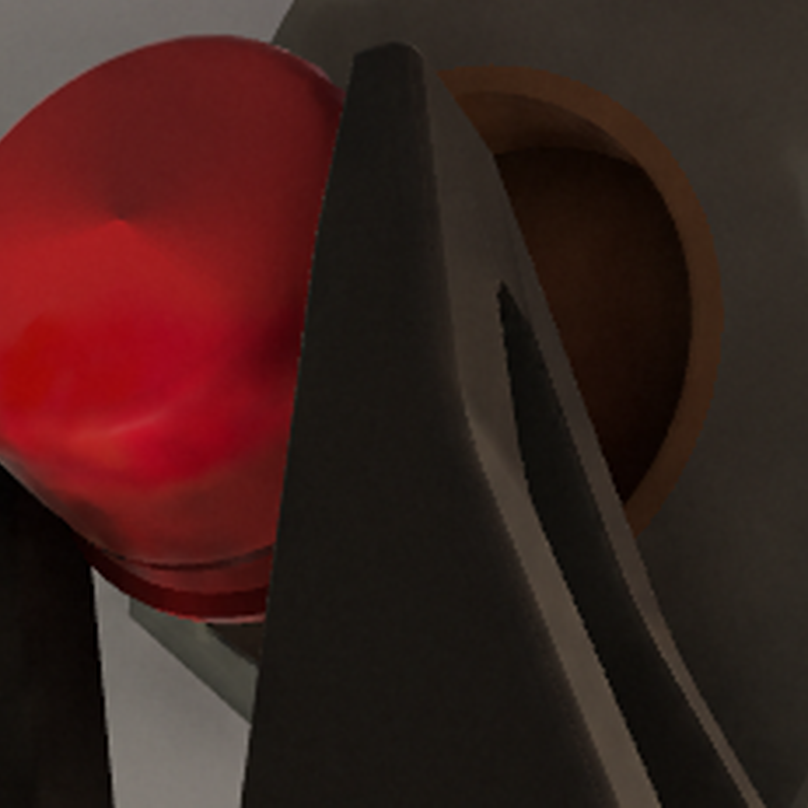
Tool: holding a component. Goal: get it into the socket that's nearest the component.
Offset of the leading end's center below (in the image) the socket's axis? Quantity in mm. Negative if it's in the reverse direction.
8
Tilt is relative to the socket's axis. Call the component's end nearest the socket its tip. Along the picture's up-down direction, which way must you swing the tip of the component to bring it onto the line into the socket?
Upward
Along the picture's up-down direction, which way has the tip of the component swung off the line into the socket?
Downward
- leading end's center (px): [281, 393]
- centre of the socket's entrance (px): [441, 340]
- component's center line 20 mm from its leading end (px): [130, 231]
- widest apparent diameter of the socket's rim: 532 px
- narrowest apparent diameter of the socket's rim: 452 px
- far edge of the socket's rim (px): [251, 249]
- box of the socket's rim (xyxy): [219, 93, 691, 608]
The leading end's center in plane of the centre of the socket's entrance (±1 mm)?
no
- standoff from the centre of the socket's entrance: 16 mm
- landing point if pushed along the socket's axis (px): [400, 447]
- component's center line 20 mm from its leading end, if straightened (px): [101, 312]
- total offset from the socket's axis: 8 mm
